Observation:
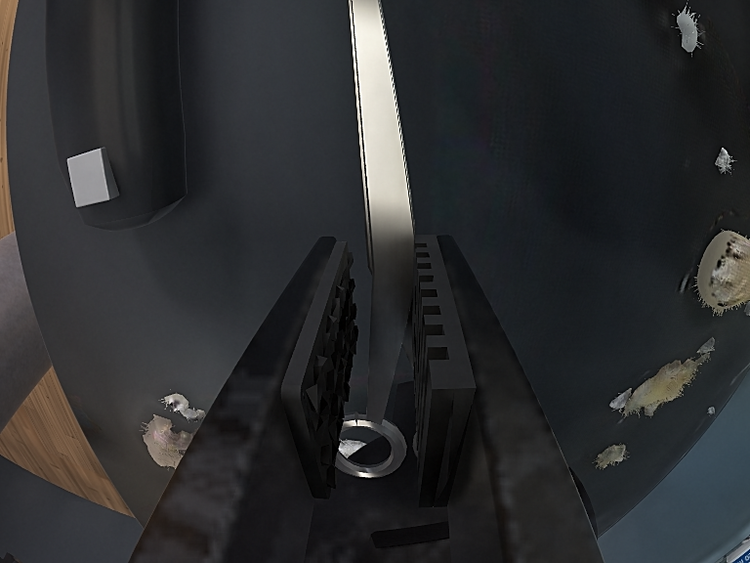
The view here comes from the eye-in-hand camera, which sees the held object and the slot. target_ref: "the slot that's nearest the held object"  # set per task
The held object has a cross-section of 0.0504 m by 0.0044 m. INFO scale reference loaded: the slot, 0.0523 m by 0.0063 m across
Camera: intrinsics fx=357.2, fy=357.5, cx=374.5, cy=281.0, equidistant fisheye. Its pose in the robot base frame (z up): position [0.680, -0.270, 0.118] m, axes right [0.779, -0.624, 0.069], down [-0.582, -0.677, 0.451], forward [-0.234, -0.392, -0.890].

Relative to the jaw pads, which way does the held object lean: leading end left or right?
Right

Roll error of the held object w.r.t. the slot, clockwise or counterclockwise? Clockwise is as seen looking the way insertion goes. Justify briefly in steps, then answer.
Across its leading end, its midline runs from (355, 475) to (469, 469)
Matched to the slot, that would run from (355, 480) to (467, 464)
So it's rolled about 6° clockwise
So: Clockwise

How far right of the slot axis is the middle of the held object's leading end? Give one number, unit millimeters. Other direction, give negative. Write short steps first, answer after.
Leading end at (412, 473), slot at (452, 528)
Gap along the axis ≈ 11.7 mm
Pushed straight in, it lands at (413, 491)
Its miss has a component of 39.3 px left
Scale that way ≈ 3.09 px/mm
Offset = 39.3 / 3.09 = 12.7 mm
So: -12.7

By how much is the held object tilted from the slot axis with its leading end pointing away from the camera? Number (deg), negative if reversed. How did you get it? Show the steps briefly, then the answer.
If it were straight, the held object would be seen about 32° from end-on
It's seen about 32° from end-on
Its back end leans 32 - 32 = 0°
So: 0

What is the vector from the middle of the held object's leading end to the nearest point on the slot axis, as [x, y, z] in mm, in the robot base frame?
[8.4, -5.3, 16.8]

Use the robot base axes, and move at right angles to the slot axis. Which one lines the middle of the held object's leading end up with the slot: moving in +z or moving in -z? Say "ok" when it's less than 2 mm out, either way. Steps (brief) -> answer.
Move right ≈ 12.7 mm, along [0.83, -0.52, 0.18]
Move away from the camera ≈ -14.8 mm, along [0.15, -0.09, -0.98]
z: 12.7 × 0.18 + -14.8 × -0.98 = 16.8 mm
So: +z

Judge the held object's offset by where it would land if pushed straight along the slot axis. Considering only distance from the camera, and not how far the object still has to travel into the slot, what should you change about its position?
Move it closer to the camera

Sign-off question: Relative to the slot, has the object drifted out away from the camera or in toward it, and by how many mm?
Out away from the camera, 14.8 mm

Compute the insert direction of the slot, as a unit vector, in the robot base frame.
[-0.53, -0.85, 0.00]
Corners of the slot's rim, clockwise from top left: (368, 531), (527, 502), (533, 517), (369, 549)
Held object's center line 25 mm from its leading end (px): (408, 425)
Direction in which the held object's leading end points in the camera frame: [0.12, 0.89, 0.45]
